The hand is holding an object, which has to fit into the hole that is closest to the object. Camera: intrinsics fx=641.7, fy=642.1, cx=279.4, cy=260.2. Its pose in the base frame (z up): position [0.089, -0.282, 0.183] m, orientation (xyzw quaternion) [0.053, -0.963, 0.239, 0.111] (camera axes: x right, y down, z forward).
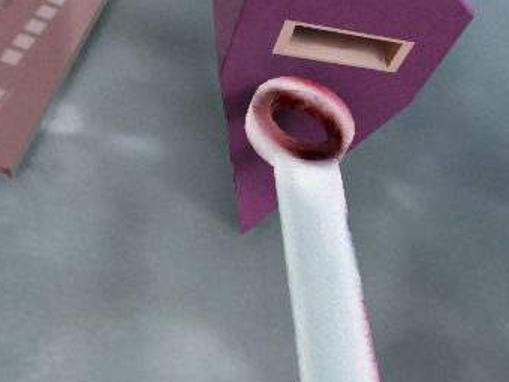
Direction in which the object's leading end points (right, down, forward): [-0.11, -0.85, 0.51]

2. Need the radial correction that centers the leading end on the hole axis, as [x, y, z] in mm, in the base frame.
[-8.9, -1.5, 10.7]
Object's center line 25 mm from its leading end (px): x=307, y=172
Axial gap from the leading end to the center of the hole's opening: 2.6 mm

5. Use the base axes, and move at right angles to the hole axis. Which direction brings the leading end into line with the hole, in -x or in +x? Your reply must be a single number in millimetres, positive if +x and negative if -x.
-8.9

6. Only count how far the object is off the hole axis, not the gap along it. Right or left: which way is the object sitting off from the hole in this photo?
left

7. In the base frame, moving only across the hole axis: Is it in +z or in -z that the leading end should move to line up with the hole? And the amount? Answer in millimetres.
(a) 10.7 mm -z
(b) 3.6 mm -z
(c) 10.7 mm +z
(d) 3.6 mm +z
c
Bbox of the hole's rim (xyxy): [284, 24, 403, 68]

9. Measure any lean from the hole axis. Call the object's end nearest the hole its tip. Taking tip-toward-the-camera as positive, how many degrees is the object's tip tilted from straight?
-5 degrees

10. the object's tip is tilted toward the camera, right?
no

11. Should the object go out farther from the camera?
No

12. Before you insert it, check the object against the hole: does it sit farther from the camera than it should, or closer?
Farther

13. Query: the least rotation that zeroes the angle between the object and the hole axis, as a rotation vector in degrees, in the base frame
[-5, -1, 1]
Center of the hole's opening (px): x=343, y=47
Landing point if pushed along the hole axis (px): x=292, y=78
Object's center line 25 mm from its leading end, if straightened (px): x=307, y=178

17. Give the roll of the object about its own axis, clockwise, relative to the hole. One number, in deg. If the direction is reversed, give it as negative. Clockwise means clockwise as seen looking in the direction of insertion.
-1

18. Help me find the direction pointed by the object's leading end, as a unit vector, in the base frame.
[0.14, -0.99, -0.08]
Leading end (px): x=293, y=86
